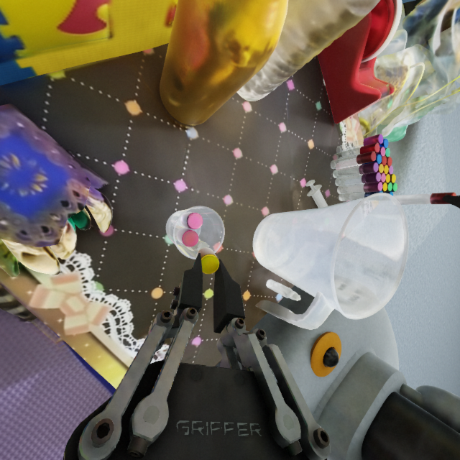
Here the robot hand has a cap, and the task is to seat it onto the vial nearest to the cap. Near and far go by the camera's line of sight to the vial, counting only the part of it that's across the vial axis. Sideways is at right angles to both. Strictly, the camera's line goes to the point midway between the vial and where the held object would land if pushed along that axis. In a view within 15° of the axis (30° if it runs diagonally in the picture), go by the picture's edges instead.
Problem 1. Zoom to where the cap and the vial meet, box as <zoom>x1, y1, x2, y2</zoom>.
<zoom>160, 210, 260, 310</zoom>
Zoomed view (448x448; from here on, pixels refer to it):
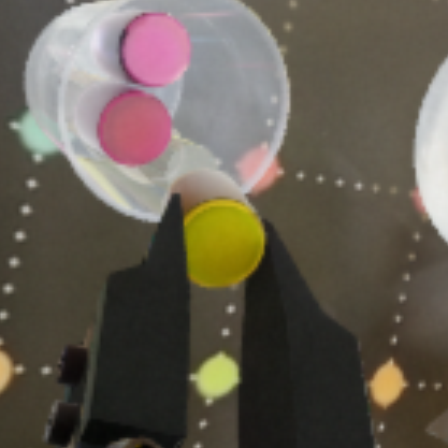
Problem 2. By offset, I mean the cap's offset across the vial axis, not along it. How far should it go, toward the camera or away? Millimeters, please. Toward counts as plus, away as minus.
-3 mm
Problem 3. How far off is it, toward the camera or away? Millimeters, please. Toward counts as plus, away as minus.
+3 mm
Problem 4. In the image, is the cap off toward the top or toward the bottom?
Bottom
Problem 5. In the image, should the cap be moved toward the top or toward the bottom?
Top
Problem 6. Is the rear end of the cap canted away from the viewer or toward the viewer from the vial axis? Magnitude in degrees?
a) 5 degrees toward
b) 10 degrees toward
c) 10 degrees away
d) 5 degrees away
b
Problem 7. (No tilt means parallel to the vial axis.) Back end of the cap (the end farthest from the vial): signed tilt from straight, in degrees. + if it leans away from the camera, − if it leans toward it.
-10°
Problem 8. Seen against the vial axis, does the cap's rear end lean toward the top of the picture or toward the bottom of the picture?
down
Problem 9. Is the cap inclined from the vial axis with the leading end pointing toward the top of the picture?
yes
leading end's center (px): [203, 209]
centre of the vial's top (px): [192, 172]
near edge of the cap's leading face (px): [167, 189]
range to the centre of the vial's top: 20.9 cm
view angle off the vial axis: 23 degrees
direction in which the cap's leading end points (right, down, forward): [-0.25, -0.14, 0.96]
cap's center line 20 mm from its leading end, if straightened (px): [242, 231]
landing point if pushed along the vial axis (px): [167, 189]
